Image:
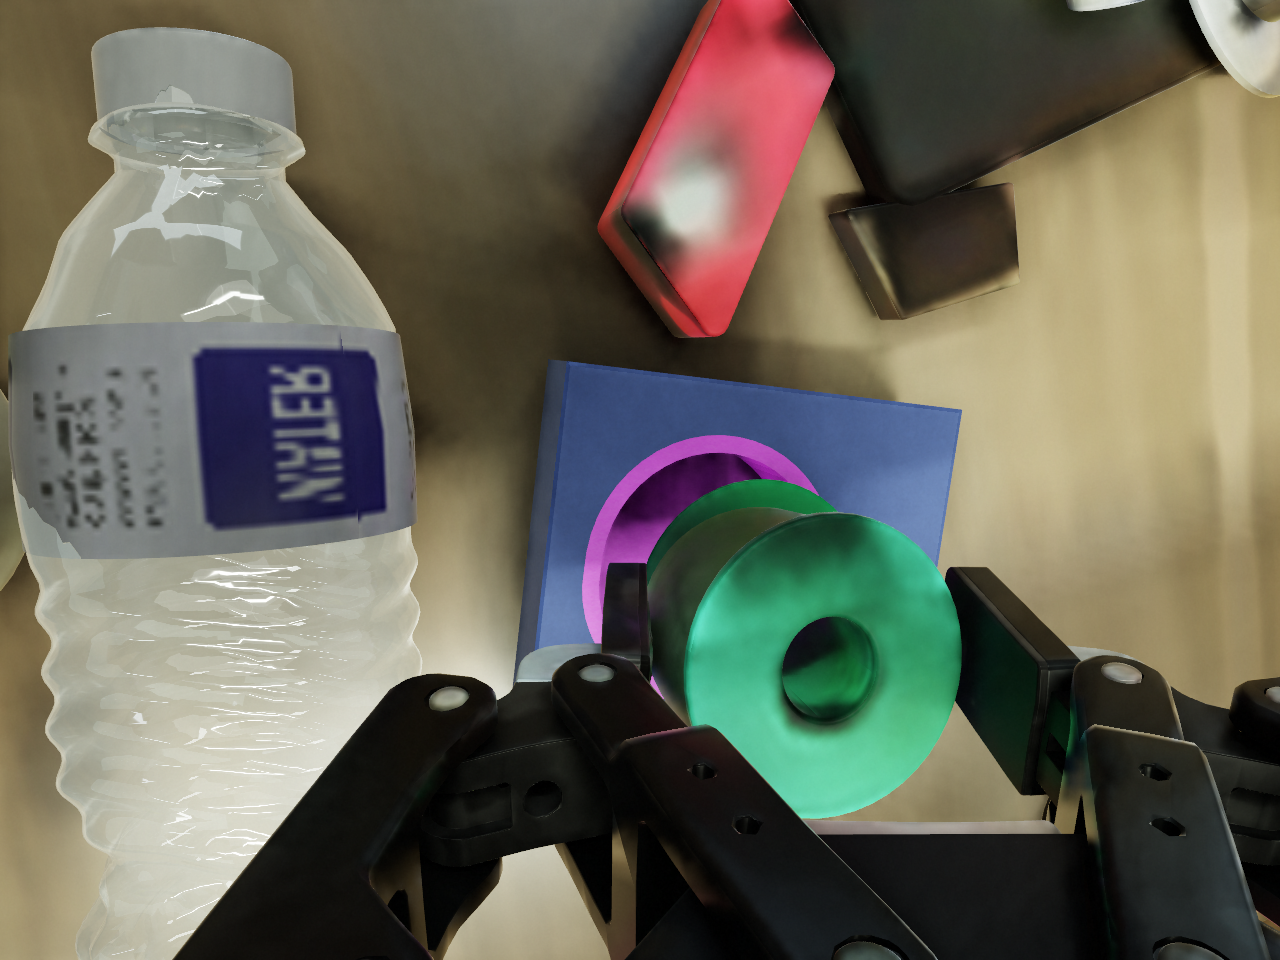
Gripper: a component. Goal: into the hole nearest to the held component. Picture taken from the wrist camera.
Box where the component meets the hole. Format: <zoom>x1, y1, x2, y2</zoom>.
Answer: <zoom>430, 280, 900, 750</zoom>
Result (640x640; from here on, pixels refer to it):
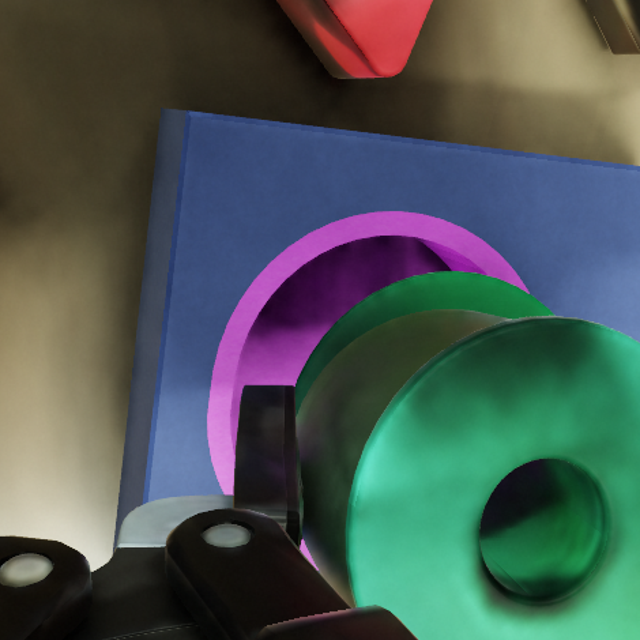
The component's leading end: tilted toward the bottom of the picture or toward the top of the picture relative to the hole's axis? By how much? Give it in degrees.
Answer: Up, 0.2°
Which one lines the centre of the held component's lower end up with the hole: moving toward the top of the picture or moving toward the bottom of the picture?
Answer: Up
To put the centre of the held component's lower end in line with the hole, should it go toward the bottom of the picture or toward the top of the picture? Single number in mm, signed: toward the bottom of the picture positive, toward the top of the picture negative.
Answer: -2.4
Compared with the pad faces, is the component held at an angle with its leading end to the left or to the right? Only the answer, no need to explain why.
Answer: Left
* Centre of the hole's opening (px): (384, 397)
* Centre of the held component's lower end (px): (442, 442)
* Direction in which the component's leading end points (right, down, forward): [-0.23, -0.14, 0.96]
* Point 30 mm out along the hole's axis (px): (450, 449)
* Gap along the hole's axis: 18.4 mm
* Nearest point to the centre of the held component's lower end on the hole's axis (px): (422, 427)
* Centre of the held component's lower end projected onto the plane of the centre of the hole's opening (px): (403, 411)
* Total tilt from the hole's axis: 0.3°
